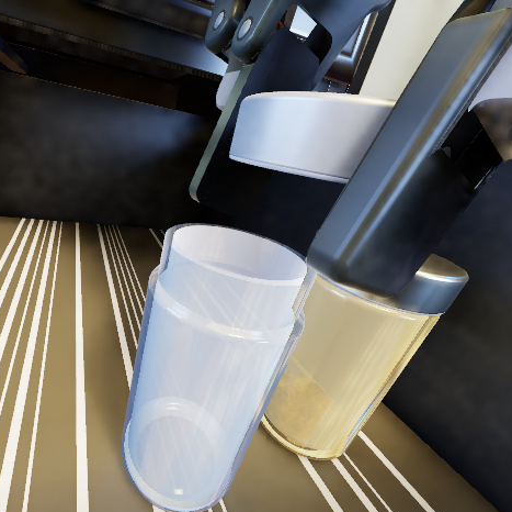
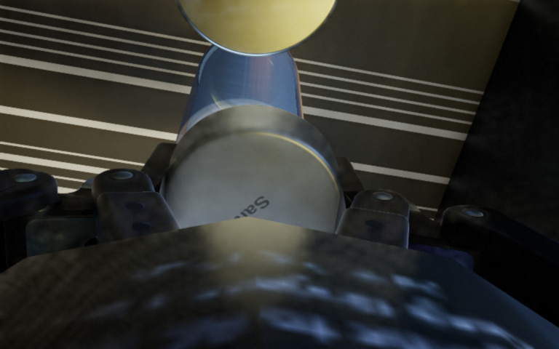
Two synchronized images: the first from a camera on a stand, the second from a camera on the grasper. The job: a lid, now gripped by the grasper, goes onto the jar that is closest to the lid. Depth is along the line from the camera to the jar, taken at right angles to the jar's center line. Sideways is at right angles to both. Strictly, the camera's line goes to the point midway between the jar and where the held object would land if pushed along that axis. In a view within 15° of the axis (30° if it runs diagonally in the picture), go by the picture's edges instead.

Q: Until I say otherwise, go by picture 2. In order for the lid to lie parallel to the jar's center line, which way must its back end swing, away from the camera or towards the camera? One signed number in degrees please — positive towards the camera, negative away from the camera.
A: +1

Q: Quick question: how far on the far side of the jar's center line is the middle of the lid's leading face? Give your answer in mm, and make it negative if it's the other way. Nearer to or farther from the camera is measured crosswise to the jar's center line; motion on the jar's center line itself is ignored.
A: -14.0

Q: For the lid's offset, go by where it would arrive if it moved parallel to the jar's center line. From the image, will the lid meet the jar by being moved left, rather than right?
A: Yes
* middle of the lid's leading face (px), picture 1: (320, 173)
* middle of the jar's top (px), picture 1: (226, 285)
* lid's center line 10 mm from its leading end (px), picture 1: (337, 127)
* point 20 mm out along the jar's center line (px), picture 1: (247, 216)
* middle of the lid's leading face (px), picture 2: (254, 180)
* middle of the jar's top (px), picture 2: (240, 163)
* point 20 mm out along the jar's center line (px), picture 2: (237, 197)
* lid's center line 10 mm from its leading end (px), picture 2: (252, 202)
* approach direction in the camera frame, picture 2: [-0.01, -0.51, 0.86]
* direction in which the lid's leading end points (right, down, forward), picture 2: [-0.01, -0.53, 0.85]
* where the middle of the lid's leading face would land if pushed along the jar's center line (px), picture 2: (256, 125)
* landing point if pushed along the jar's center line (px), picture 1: (274, 290)

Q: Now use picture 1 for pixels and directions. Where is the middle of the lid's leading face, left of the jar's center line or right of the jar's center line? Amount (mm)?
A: right, 12.7 mm

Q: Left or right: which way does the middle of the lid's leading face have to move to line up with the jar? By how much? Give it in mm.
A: left, 12.7 mm
